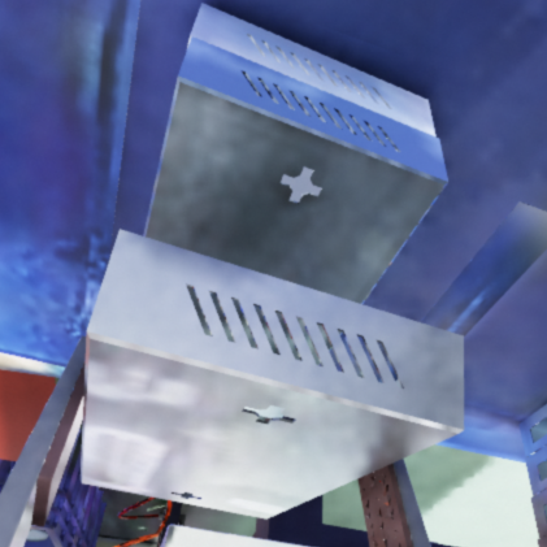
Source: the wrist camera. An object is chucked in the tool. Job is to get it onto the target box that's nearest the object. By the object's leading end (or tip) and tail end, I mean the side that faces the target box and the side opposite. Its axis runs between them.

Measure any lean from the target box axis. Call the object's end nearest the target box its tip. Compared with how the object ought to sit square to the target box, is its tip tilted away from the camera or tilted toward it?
Toward it

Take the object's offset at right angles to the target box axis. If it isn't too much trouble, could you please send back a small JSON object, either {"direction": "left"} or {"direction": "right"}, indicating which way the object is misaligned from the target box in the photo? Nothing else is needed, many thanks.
{"direction": "left"}

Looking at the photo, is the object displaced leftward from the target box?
Yes

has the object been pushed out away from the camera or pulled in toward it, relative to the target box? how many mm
pushed out away from the camera, 2.8 mm

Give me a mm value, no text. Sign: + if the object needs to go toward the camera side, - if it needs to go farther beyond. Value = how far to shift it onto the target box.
2.8

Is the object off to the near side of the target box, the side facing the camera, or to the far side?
far

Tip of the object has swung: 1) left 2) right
2

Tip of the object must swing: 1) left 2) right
1
